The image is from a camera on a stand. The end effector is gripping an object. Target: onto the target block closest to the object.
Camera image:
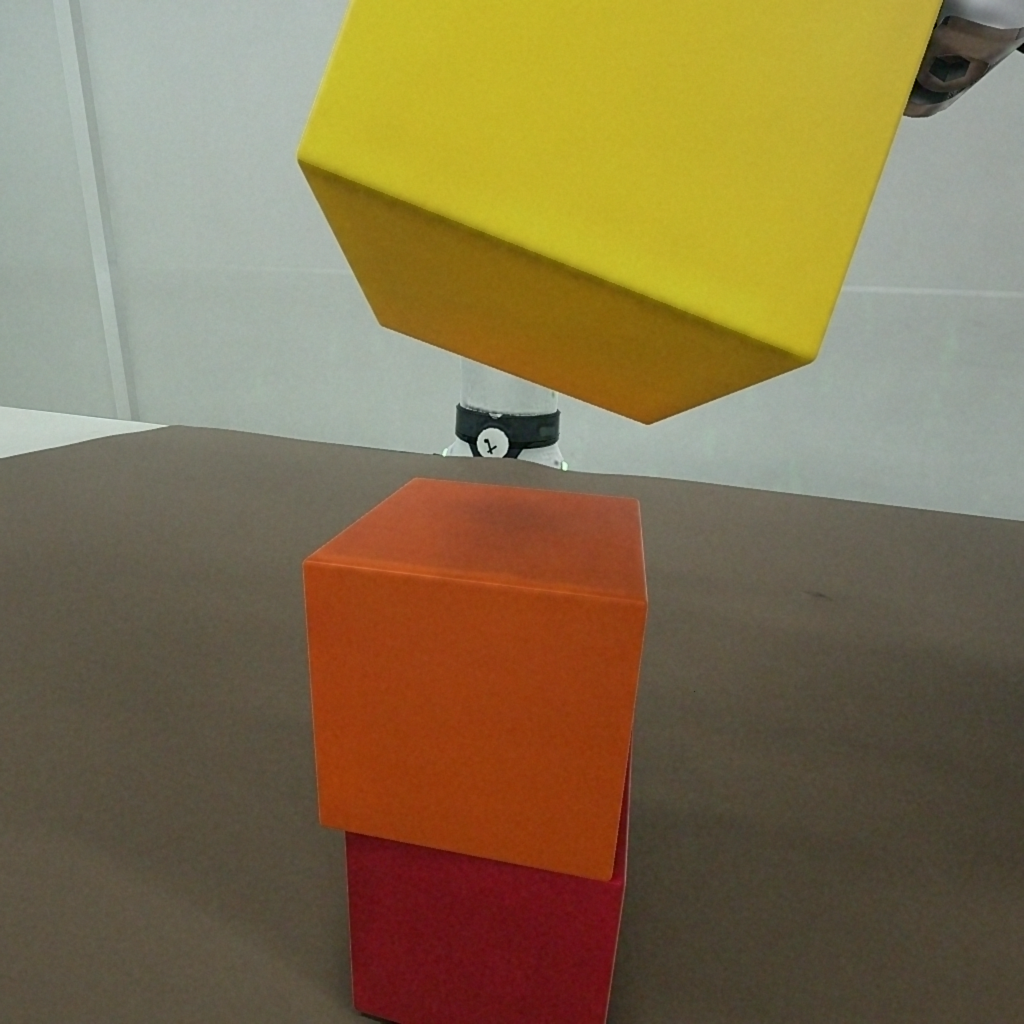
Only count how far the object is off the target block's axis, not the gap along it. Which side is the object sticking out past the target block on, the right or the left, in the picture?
right

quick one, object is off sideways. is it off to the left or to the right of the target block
to the right

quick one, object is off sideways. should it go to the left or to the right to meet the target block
to the left

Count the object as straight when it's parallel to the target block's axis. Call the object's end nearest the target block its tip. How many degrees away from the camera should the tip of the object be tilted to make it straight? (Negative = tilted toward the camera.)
18.2°

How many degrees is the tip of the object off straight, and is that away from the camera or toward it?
18.2°, toward the camera

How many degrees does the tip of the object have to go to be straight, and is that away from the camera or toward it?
18.2°, away from the camera

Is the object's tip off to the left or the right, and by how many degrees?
The left, 16.3°

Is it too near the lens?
Yes

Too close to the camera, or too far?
Too close.

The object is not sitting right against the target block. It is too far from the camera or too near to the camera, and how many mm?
Too near to the camera, by 20 mm.
